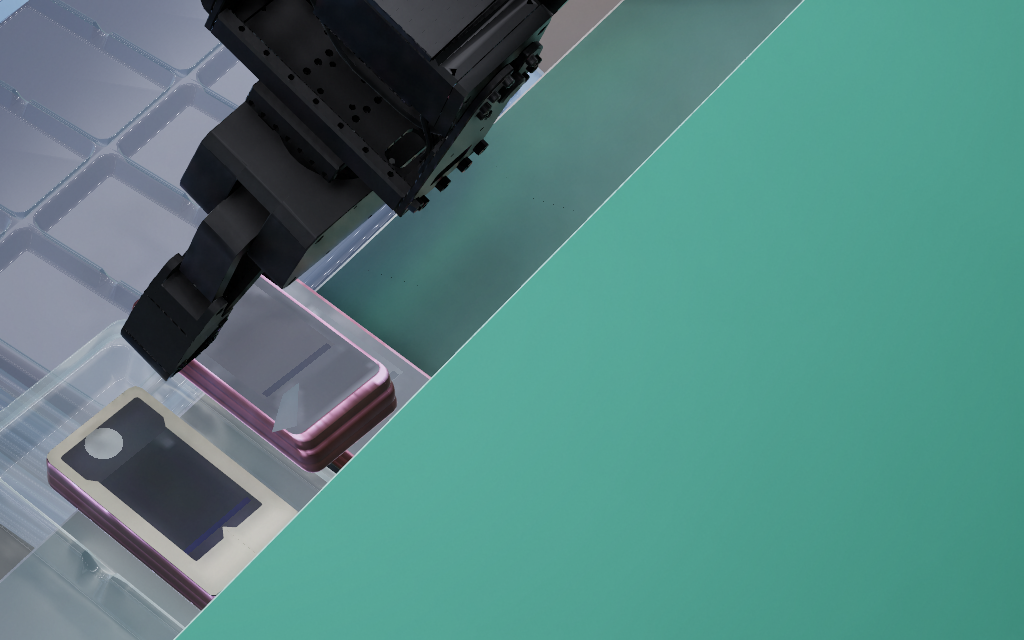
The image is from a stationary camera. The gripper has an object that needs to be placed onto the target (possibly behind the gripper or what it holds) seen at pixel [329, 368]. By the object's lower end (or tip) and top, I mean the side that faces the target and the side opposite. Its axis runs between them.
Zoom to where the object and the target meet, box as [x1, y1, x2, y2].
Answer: [60, 20, 660, 620]
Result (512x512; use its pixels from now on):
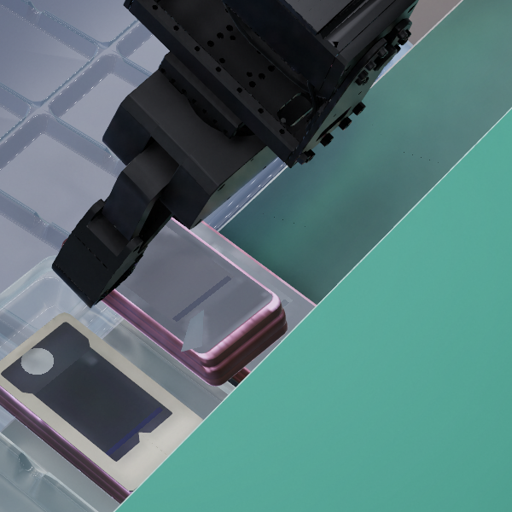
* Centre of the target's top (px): [230, 297]
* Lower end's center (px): [174, 298]
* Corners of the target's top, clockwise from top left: [117, 268], [194, 209], [344, 326], [267, 390]
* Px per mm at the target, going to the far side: 1.6
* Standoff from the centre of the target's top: 2.5 mm
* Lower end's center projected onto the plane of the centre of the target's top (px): [174, 301]
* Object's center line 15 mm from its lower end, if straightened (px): [174, 279]
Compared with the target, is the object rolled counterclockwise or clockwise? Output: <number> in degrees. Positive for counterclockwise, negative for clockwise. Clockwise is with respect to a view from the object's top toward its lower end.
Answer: 0
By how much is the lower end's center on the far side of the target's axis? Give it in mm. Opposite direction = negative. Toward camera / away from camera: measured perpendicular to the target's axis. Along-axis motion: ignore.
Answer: -3.2
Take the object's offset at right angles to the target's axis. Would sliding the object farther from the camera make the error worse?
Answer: No
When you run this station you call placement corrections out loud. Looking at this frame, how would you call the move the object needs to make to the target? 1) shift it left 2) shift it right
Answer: 2
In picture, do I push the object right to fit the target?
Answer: Yes
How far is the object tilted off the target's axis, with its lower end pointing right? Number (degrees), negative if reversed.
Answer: 1
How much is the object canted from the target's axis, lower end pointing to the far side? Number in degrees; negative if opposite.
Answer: -2
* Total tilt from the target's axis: 2°
